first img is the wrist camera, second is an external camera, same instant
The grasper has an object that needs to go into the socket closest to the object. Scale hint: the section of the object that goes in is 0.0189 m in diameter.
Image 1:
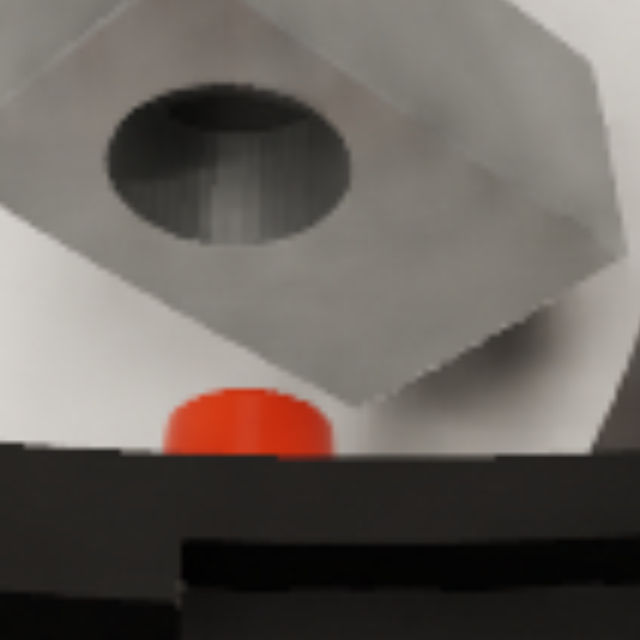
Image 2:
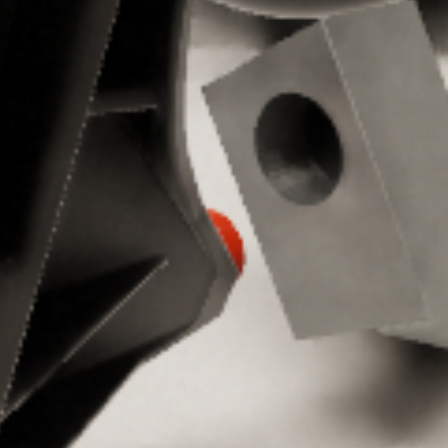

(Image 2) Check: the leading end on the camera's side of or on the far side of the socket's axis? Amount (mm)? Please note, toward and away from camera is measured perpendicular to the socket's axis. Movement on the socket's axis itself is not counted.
10 mm to the far side

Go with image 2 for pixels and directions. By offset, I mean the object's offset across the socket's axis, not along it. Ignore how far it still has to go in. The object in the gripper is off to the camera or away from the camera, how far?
Away from the camera, 10 mm.

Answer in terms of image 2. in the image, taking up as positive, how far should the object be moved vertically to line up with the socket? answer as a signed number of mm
+13 mm

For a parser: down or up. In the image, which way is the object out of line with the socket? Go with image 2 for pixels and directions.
down
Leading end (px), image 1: [249, 432]
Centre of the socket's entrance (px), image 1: [228, 169]
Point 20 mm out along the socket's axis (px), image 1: [219, 322]
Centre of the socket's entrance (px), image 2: [296, 150]
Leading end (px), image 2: [217, 246]
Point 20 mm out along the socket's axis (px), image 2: [231, 173]
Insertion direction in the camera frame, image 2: [0.73, -0.30, 0.62]
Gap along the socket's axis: 22 mm
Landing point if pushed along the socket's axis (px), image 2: [287, 217]
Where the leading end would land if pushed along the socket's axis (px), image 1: [255, 268]
